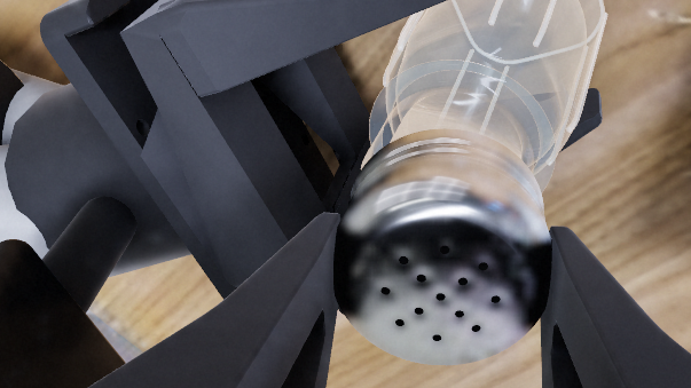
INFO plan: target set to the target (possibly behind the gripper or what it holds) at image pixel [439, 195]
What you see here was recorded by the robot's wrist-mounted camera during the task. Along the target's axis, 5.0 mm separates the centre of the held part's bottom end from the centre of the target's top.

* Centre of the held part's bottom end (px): [446, 215]
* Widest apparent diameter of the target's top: 170 px
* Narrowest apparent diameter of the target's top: 127 px
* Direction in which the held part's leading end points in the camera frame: [0.01, -0.41, 0.91]
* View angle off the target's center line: 41°
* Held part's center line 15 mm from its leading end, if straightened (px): [422, 277]
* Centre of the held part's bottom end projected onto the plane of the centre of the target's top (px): [453, 197]
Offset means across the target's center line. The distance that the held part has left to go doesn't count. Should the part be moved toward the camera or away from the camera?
away from the camera
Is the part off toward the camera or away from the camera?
toward the camera
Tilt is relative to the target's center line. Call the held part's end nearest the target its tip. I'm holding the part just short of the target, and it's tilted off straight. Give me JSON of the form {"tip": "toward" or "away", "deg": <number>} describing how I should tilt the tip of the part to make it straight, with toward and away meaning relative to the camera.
{"tip": "toward", "deg": 10}
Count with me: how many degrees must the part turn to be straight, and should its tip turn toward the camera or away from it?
10 degrees, toward the camera.
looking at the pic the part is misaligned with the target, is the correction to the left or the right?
to the left
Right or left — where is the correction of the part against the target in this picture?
Left
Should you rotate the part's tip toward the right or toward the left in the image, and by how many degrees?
Toward the right, 10°
